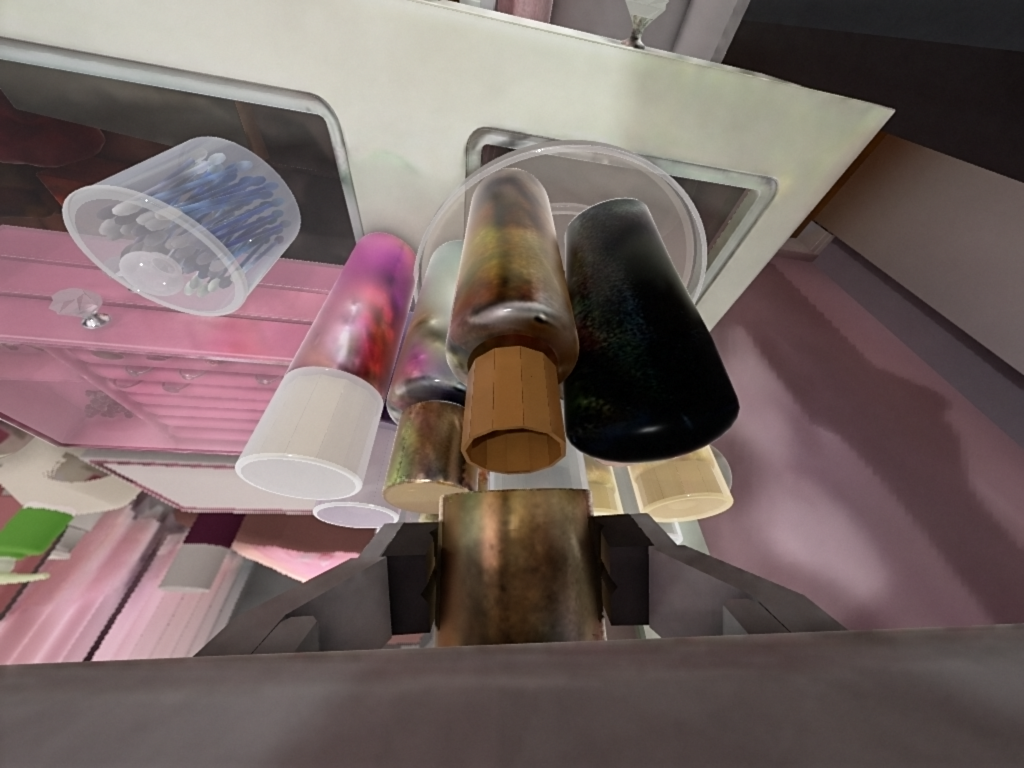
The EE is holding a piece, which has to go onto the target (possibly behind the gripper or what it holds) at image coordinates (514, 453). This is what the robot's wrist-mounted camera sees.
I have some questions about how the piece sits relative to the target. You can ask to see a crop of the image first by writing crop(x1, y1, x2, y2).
crop(260, 240, 700, 680)
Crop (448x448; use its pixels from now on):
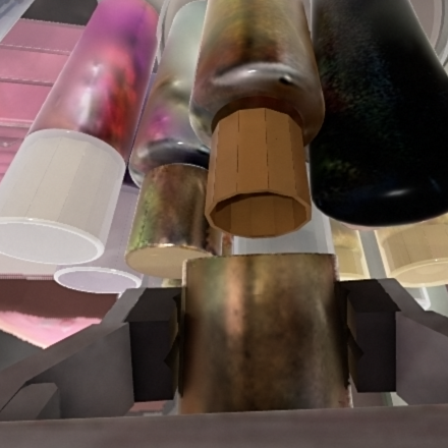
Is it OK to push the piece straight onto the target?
No. Tilt the piece's tail end 17 deg nearer to the camera, pivoting on its leading end. Shift the piece 8.9 mm further from the camera. Then push it straight on.
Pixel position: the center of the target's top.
(259, 217)
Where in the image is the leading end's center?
(260, 258)
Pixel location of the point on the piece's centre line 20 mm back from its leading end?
(263, 345)
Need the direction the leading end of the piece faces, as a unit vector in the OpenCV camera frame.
[-0.03, -0.93, 0.38]
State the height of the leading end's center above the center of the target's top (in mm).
16.2
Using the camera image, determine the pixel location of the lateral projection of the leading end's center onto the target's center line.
(260, 269)
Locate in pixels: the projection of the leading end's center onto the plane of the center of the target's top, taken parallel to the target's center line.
(258, 204)
